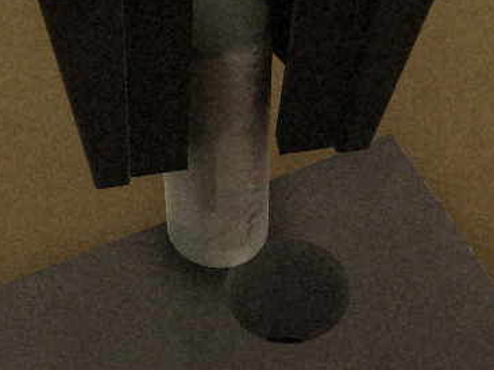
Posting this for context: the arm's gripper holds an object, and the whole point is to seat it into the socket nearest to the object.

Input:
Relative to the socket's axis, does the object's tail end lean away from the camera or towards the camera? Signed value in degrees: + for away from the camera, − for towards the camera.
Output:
1.6
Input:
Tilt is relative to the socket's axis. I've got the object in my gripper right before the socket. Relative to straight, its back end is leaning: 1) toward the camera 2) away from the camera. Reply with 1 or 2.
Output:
2
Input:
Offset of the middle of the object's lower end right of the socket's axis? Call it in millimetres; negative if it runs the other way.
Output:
-10.6
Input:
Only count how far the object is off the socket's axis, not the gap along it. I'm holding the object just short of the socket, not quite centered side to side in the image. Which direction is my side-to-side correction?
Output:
Rightward.
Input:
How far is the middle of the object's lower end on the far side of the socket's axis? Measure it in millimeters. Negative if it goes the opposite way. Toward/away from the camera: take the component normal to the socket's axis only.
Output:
7.6
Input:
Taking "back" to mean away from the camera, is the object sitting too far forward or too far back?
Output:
too far back
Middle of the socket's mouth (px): [287, 289]
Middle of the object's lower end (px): [217, 232]
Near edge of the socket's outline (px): [286, 343]
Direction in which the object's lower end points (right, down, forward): [-0.03, 0.55, 0.83]
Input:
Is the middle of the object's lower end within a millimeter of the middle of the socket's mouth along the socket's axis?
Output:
No
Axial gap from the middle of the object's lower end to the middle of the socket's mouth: 3.0 mm
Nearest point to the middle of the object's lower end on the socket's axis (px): [288, 278]
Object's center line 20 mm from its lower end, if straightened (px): [218, 150]
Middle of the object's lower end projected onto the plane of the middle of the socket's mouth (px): [217, 244]
